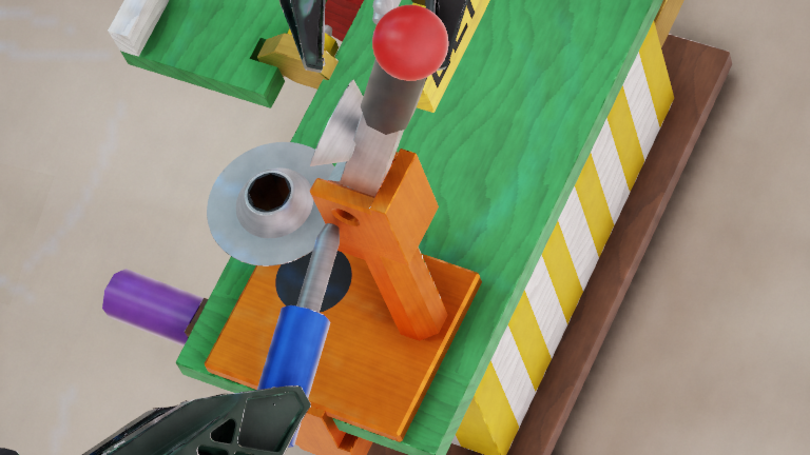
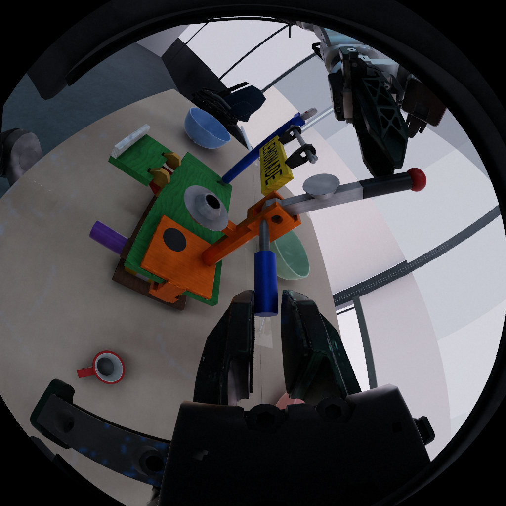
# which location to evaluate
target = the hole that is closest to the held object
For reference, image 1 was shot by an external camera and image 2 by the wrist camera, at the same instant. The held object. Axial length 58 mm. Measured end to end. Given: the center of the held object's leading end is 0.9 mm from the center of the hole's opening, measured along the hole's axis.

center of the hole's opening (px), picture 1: (345,216)
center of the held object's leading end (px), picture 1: (332,225)
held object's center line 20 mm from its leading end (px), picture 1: (311,298)
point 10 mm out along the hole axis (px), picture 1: (328,250)
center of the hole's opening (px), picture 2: (276,219)
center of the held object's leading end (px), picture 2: (263,221)
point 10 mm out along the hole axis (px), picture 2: (277,230)
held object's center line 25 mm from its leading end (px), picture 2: (264,256)
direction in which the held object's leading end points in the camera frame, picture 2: [0.01, -0.88, 0.48]
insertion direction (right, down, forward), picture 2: [0.01, -0.78, 0.63]
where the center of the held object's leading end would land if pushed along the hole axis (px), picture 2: (263,220)
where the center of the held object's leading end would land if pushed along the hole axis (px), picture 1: (334,222)
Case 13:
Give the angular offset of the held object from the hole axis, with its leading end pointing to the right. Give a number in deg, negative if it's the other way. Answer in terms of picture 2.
1
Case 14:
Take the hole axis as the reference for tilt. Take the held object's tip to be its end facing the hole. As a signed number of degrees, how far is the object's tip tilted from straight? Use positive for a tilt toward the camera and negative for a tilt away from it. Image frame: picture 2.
+10°
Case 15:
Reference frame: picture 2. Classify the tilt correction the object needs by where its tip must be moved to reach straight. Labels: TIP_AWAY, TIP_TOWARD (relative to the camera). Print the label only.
TIP_AWAY
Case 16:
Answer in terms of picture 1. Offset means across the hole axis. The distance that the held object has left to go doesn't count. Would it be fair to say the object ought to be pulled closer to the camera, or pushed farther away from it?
pulled
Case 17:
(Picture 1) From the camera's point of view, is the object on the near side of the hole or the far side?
The far side.
